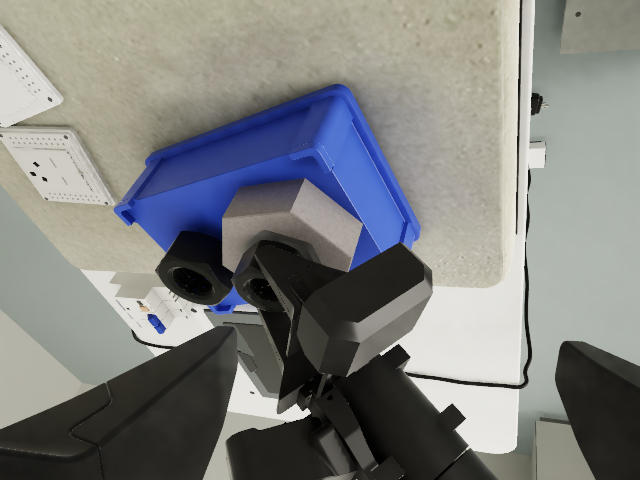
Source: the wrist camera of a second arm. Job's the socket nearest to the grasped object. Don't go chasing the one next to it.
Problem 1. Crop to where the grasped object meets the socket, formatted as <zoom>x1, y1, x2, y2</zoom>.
<zoom>200, 190, 330, 320</zoom>
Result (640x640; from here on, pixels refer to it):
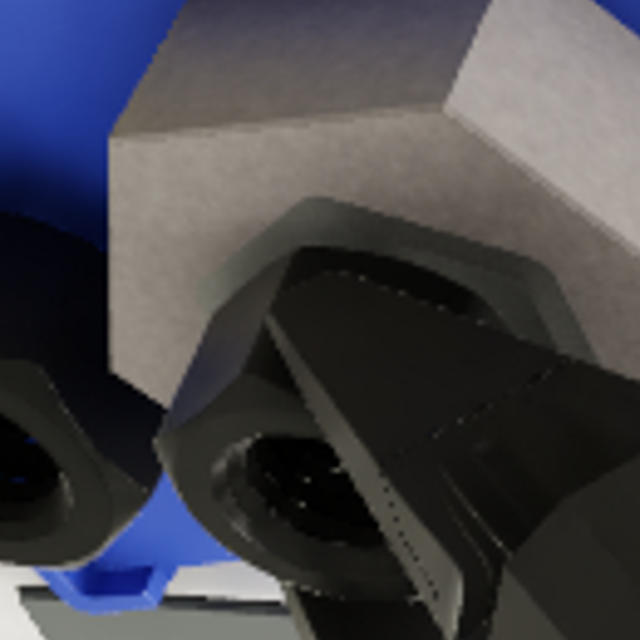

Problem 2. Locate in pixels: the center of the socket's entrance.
[409, 357]

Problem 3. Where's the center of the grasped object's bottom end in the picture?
[384, 351]

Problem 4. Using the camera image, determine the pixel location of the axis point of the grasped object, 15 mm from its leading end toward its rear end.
[349, 437]

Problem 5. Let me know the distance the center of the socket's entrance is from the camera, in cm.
33.0 cm

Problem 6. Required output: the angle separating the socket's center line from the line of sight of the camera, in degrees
54

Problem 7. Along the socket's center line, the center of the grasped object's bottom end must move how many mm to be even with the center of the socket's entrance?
0.8 mm

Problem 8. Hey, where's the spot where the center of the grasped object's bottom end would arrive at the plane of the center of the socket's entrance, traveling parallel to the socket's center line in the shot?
[386, 346]
